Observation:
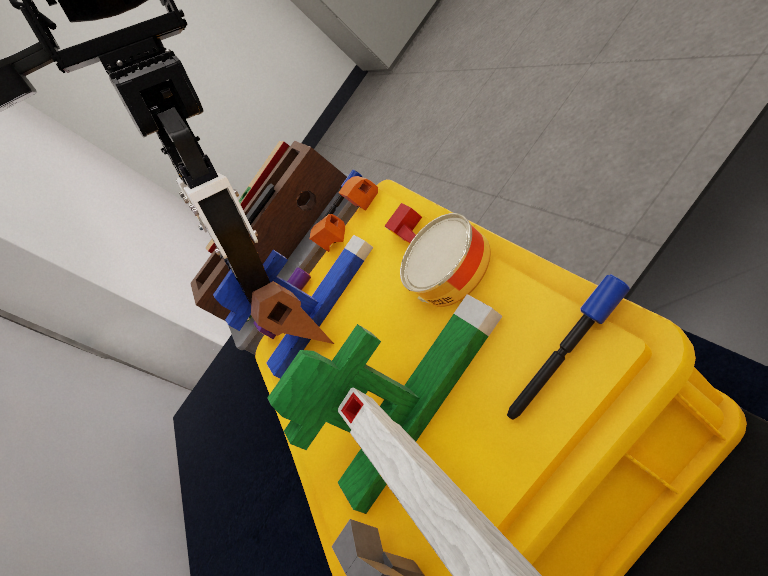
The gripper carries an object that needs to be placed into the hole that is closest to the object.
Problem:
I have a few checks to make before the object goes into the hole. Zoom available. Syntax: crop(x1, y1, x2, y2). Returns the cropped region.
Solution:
crop(190, 220, 450, 480)
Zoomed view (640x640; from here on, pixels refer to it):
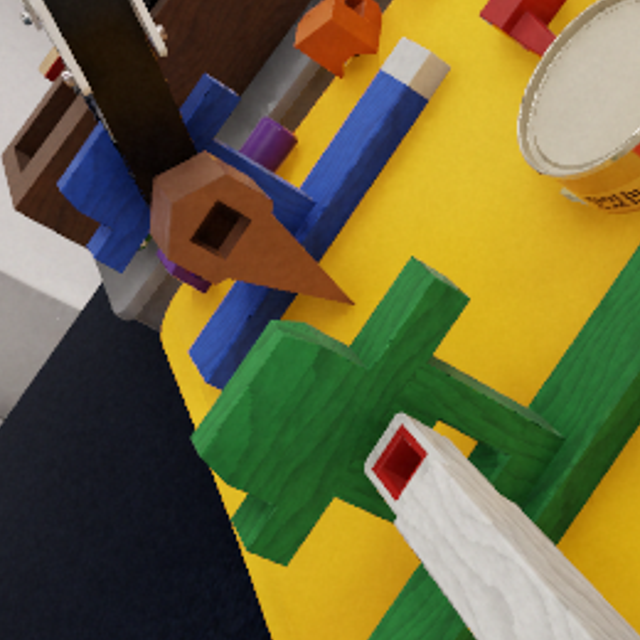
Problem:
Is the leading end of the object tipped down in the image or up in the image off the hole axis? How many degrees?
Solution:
7 degrees down
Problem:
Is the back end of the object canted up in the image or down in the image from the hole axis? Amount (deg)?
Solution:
7 degrees up
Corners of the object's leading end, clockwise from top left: (396,410), (437,433), (403,484), (363,461)
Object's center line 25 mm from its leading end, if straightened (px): (439,495)
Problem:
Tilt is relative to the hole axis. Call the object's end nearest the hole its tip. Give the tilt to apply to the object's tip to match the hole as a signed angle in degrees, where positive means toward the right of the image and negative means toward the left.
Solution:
-4°
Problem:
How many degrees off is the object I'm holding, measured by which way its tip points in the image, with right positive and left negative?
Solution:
4°
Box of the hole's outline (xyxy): [189, 199, 252, 260]
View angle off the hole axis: 25 degrees
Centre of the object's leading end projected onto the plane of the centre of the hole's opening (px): (222,229)
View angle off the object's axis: 30 degrees
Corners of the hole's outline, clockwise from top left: (217,199), (252,219), (225,260), (189,240)
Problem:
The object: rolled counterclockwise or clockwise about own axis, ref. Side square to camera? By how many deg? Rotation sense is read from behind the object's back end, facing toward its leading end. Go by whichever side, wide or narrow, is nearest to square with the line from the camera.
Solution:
18 degrees counterclockwise
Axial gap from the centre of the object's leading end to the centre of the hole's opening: 174.4 mm
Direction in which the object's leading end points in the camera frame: [-0.37, -0.19, 0.91]
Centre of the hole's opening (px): (221,230)
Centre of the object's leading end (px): (400,447)
